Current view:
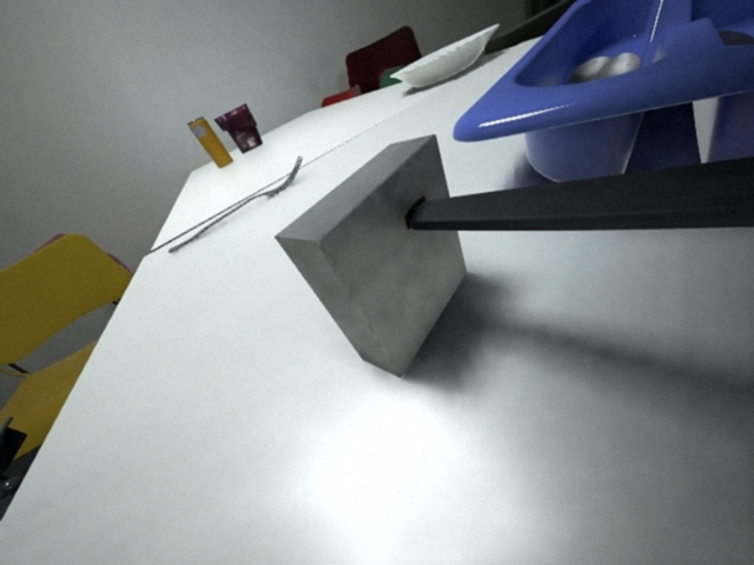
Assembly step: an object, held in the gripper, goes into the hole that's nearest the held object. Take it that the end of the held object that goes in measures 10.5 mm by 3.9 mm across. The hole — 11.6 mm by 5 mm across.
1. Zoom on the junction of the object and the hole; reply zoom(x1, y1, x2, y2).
zoom(350, 120, 570, 340)
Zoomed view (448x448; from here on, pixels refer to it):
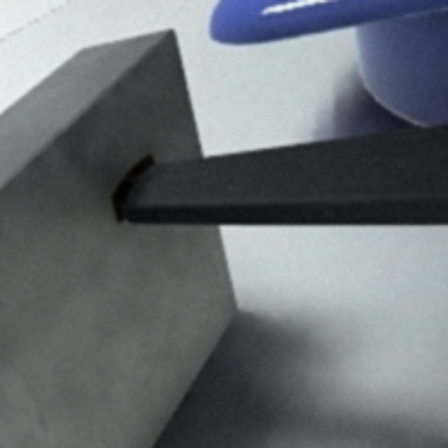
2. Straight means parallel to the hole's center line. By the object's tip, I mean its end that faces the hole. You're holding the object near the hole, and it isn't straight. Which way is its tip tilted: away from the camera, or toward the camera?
away
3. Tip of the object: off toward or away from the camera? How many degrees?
Away, 2.2°
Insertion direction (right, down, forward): [-0.74, -0.16, 0.65]
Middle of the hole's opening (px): (134, 186)
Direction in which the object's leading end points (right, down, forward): [-0.71, -0.11, 0.69]
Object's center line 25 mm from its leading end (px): (322, 178)
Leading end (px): (134, 193)
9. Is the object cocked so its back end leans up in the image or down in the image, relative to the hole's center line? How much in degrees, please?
Up, 3.6 deg
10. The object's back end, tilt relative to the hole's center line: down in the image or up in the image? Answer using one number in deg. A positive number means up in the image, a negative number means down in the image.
3.6
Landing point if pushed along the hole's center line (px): (126, 193)
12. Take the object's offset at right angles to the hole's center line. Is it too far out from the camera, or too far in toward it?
Too far in toward the camera, 2.0 mm.
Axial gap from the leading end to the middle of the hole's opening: 1.4 mm
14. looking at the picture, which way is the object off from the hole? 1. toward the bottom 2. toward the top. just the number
1
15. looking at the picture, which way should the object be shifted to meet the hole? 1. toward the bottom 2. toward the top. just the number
2
